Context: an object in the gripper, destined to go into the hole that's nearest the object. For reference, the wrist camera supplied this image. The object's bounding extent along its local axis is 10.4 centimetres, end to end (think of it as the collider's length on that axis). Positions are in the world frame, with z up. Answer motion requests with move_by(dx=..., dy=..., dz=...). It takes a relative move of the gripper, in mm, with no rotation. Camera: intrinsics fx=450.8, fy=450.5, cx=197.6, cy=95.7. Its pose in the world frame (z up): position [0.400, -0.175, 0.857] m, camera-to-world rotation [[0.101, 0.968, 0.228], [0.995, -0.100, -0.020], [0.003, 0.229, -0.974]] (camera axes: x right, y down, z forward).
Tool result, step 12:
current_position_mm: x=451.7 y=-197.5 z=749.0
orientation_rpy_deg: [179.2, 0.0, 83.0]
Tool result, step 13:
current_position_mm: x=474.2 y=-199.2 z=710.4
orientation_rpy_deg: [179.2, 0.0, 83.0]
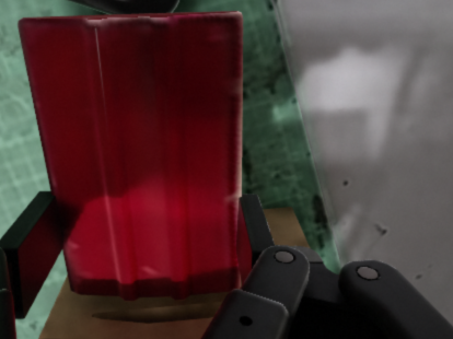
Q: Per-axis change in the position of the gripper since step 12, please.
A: x=22.5 y=-1.7 z=-38.6
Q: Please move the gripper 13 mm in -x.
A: move_by(dx=-13.0, dy=0.0, dz=0.0)
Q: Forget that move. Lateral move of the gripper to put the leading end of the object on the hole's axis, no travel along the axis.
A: move_by(dx=0.0, dy=8.7, dz=5.2)
